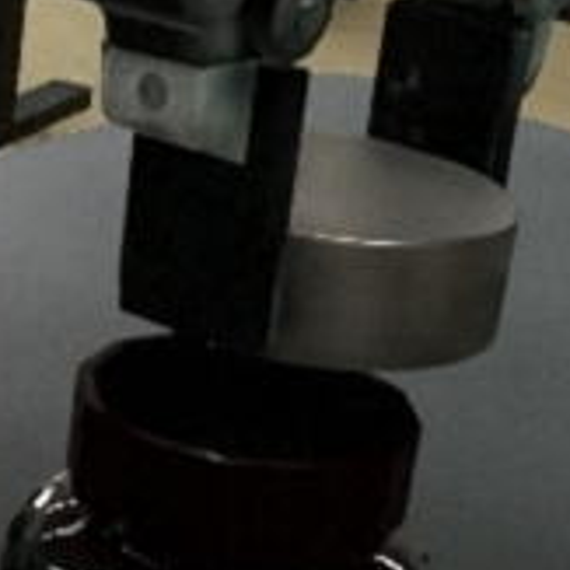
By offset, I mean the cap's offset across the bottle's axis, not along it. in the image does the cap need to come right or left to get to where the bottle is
left
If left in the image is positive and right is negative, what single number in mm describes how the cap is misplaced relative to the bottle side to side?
-6.0 mm
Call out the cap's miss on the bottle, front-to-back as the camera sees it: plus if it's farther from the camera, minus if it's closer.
+13.2 mm
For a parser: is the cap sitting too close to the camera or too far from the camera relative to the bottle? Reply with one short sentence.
It is too far from the camera.
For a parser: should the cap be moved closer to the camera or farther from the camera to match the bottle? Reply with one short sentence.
It should be moved closer to the camera.
